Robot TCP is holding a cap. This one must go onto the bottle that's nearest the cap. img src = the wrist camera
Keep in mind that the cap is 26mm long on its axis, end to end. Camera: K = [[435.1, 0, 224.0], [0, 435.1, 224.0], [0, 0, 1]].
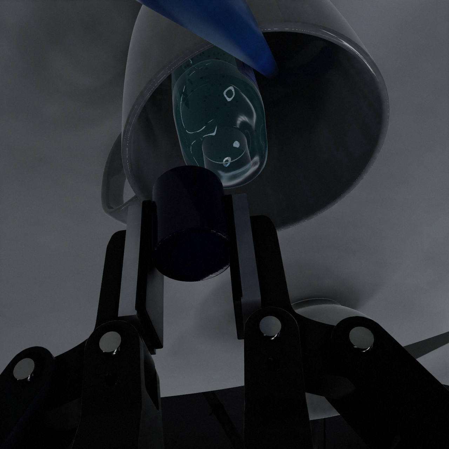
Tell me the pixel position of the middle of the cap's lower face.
(187, 192)

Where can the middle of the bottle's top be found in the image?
(224, 145)

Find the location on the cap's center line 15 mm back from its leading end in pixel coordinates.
(191, 227)

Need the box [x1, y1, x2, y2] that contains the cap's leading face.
[151, 164, 223, 217]

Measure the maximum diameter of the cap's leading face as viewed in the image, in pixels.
72

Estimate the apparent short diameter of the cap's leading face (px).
53

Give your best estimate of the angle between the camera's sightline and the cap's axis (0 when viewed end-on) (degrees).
42

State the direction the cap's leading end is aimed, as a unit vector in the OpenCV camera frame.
[-0.13, -0.72, 0.68]

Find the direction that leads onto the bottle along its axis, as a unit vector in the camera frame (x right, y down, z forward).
[-0.12, -0.76, 0.64]

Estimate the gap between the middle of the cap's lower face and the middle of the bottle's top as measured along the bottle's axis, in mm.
17.6

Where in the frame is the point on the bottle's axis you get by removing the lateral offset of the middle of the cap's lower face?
(231, 181)

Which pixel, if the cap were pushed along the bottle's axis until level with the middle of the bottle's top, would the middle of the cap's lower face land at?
(184, 155)

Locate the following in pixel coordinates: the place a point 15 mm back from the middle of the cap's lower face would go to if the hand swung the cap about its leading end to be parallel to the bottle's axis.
(191, 229)

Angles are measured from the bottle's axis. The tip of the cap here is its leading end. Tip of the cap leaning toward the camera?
No

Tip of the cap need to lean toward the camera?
Yes

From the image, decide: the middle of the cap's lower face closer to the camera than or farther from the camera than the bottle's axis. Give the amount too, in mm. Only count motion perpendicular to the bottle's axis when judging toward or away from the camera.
2.1 mm farther
